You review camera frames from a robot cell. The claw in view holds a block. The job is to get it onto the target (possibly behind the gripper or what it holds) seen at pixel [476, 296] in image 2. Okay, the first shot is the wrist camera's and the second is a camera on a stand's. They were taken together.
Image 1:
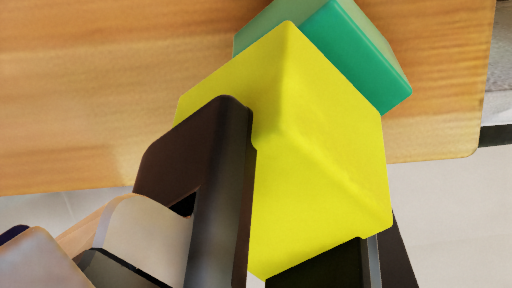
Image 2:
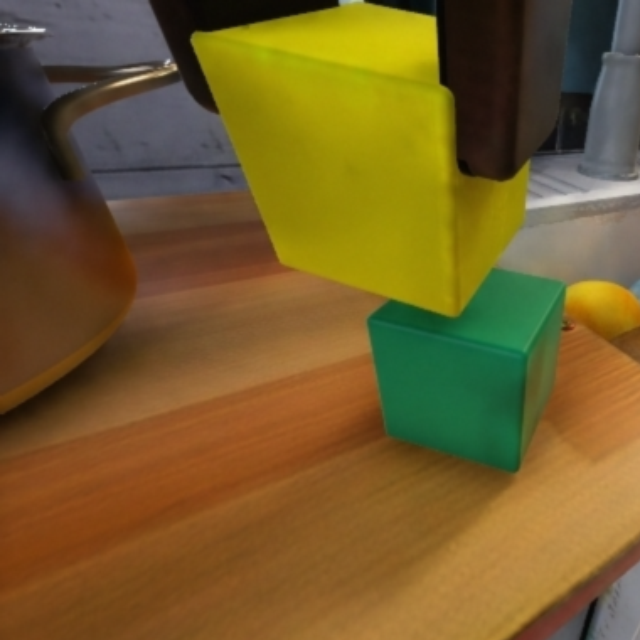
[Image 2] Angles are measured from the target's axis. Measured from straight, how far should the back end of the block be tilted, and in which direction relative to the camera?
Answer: 12°, away from the camera
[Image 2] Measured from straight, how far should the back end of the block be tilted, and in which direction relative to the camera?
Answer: 12°, away from the camera
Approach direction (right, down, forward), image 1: [-0.01, -0.53, 0.85]
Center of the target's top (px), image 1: [322, 90]
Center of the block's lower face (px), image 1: [279, 104]
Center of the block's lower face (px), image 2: [415, 242]
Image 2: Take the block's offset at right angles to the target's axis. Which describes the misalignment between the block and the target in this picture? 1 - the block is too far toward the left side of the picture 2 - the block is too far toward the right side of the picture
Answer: 1
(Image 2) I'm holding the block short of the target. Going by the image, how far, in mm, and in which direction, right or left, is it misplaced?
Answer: 10 mm, left
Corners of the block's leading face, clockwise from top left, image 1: [177, 96], [288, 15], [382, 112], [272, 174]
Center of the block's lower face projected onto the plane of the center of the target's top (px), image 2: [421, 300]
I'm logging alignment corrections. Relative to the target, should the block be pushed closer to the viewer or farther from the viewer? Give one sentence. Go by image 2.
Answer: It should be pushed farther from the viewer.
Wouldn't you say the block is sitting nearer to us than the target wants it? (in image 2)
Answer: Yes
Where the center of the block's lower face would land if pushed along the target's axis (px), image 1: [277, 80]
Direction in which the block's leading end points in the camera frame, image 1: [0.07, -0.69, 0.72]
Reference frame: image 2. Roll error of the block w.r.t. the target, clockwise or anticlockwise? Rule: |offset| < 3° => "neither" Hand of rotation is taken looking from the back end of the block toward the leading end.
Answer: neither
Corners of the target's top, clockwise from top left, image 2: [363, 316], [443, 256], [567, 280], [525, 355]
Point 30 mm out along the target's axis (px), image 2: [475, 121]
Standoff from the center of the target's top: 11 mm
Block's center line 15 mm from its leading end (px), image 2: [405, 153]
